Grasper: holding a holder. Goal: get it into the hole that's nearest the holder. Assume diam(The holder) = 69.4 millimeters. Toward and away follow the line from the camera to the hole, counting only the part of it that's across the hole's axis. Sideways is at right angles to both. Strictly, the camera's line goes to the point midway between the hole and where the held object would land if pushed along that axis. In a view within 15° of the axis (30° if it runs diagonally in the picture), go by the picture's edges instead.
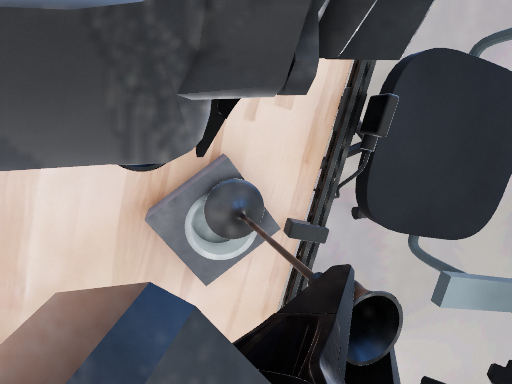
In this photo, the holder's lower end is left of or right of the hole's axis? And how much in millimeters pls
Right, 20.1 mm

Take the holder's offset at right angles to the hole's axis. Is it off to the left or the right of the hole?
right

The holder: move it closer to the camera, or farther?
Farther

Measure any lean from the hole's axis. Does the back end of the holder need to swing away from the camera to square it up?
Yes

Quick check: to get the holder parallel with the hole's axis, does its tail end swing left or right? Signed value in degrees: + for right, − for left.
-6

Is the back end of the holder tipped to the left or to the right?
right

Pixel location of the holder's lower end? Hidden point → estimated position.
[234, 209]

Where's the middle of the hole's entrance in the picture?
[222, 226]

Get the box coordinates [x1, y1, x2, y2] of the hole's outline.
[191, 195, 252, 254]

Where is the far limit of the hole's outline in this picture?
[234, 251]

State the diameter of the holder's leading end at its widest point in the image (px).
61 px

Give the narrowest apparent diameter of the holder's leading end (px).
57 px

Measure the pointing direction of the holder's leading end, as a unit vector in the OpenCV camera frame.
[-0.31, -0.16, 0.94]

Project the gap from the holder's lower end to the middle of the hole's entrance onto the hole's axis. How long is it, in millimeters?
Can't tell exactly from this far: probably 0 to 20 mm. A closer look would help.

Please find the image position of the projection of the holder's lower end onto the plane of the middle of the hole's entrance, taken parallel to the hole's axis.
[233, 207]

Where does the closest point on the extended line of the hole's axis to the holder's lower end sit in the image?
[223, 227]

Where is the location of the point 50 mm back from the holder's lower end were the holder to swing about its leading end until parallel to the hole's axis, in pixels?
[242, 223]
